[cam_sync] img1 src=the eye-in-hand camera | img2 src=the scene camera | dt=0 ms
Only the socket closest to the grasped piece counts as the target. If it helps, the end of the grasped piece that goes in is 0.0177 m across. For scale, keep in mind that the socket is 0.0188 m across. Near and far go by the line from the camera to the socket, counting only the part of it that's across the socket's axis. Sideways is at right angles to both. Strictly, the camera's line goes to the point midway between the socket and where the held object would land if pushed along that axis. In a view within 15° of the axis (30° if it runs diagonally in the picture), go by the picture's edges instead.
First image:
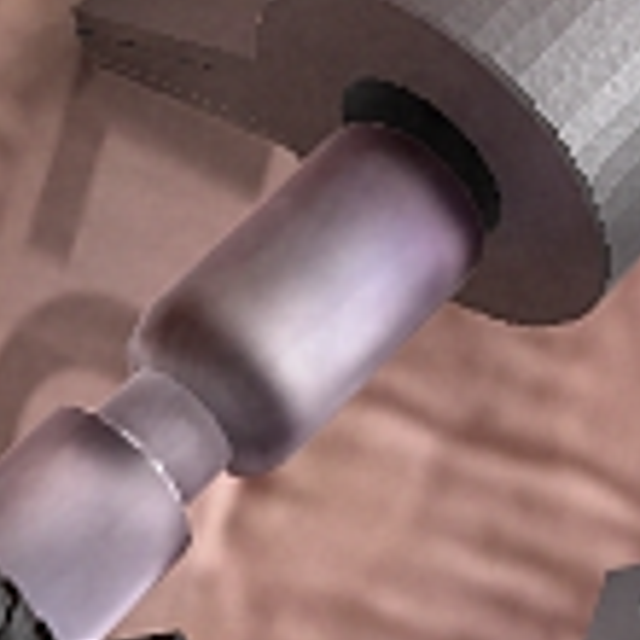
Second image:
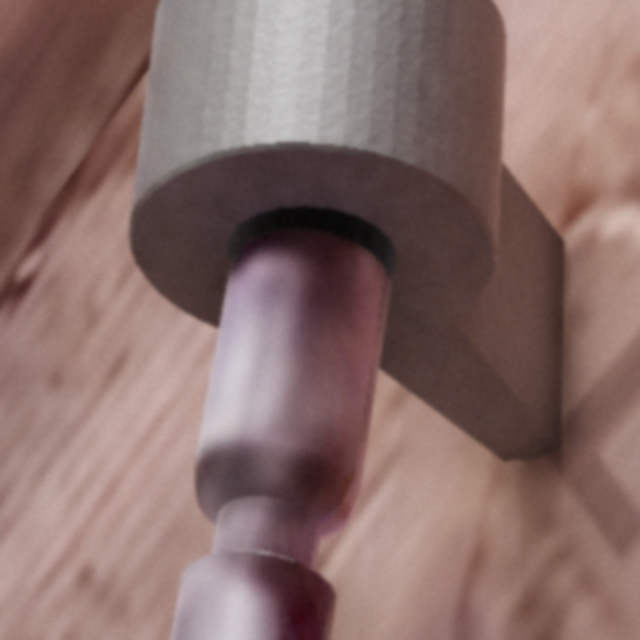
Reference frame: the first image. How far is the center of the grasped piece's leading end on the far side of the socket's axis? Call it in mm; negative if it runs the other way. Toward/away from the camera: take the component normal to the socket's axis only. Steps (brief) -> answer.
The first image: leading end at [410, 196], socket at [419, 159]
The second image: leading end at [311, 271], socket at [312, 254]
Let g be the gap along the axis, d the offset away from the first image's camera, and s the offset downward in the first image
s ≈ 1.8 mm
In the first image it looks 3.0 mm out along the axis: 0.88 g + 0.47 d = 3.0
In the second image it looks 0.1 mm across the axis (right is positive): 0.98 d + 0.19 s = 0.1
Solving: g = 3.5 mm, d = -0.2 mm
Final answer: -0.2
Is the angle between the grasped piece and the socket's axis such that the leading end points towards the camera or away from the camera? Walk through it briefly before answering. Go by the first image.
Leading end at [410, 196]
30 mm back along its center line: [194, 404]
If it were straight, that would be at [189, 412]
The difference has a component of 8.0 px towards the camera
At about 3.83 px/mm, that's 8.0 / 3.83 = 2.1 mm
Its tail end leans asin(2.1 / 30) = 4° that way, so its leading end points away from the camera
Final answer: away
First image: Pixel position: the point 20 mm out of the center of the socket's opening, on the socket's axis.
[276, 297]
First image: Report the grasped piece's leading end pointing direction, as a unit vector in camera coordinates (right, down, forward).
[0.70, -0.57, 0.44]
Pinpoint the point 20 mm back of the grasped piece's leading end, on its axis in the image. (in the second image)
[285, 427]
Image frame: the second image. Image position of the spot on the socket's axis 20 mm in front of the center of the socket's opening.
[298, 409]
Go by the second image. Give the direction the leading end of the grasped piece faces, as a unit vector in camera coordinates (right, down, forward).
[0.13, -0.81, 0.57]
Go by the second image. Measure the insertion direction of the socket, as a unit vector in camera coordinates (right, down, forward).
[0.07, -0.83, 0.56]
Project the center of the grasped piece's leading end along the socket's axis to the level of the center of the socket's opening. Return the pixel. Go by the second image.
[314, 245]
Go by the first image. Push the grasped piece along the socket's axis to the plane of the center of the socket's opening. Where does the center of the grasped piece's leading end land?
[434, 172]
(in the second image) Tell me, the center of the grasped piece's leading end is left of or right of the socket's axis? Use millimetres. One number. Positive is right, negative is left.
0.1
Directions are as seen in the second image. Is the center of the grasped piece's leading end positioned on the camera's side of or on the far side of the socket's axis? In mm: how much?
1.8 mm to the camera's side
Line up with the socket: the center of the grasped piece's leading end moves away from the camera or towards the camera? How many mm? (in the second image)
1.8 mm away
